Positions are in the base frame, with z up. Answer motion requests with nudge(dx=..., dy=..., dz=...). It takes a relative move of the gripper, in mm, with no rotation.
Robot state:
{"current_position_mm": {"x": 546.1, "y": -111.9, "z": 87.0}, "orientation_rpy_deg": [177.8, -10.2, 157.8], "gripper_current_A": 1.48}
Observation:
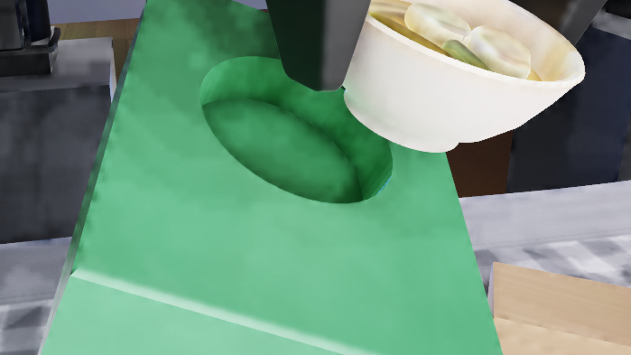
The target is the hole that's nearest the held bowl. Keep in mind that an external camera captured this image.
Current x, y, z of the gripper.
{"x": 546.1, "y": -111.9, "z": 87.0}
